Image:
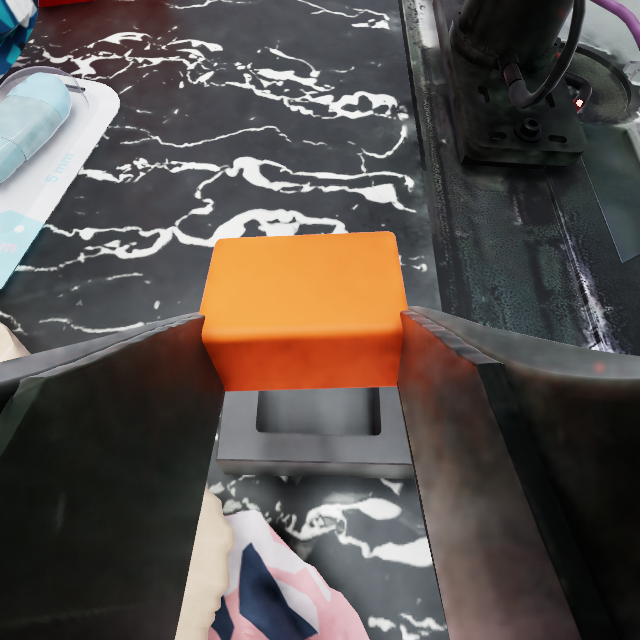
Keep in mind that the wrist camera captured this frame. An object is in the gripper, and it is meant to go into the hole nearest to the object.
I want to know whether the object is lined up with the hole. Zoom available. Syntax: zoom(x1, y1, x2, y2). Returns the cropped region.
zoom(110, 240, 400, 530)
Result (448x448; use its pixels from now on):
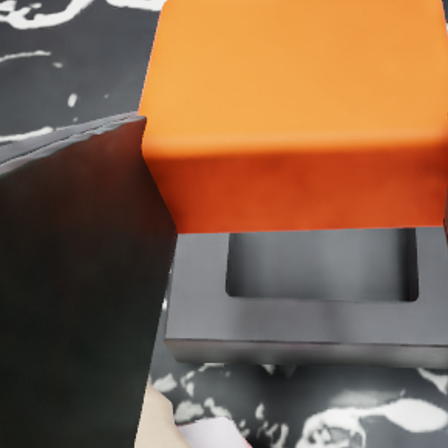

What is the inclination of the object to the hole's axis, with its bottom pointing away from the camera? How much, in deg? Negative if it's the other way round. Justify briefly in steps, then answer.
If it were straight, the object would be seen about 27° from end-on
It's seen about 38° from end-on
Its top leans 38 - 27 = 11° away from the camera, so its bottom points toward the camera
So: -11

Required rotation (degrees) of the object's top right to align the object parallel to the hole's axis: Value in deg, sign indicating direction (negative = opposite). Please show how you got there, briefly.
Bottom at [308, 153]
20 mm back along its center line: [298, 67]
If it were straight, that would be at [313, 89]
The difference has a component of 18.3 px left
At about 7.02 px/mm, that's 18.3 / 7.02 = 2.6 mm
Its top leans asin(2.6 / 20) = 7° that way, so its bottom points right
So: +7

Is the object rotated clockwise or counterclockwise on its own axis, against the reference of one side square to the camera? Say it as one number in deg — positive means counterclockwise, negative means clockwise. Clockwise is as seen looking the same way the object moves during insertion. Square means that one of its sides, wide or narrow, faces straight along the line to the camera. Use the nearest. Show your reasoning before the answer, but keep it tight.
Across its bottom, its midline runs from [177, 157] to [441, 148]
Square to the camera, that would run from [176, 167] to [439, 138]
So it's rolled about 6° clockwise
So: -6

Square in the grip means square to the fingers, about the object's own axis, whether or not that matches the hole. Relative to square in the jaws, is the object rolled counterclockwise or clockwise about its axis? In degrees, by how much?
0°

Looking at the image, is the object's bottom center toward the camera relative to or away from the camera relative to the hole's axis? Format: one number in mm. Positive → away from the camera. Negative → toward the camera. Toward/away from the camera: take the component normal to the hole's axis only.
-7.8

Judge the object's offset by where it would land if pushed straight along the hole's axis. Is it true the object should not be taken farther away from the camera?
No

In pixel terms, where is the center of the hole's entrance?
[323, 232]

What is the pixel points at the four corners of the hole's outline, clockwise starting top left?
[234, 167], [412, 173], [419, 302], [224, 296]

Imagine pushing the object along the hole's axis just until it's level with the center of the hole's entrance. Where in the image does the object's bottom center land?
[299, 260]
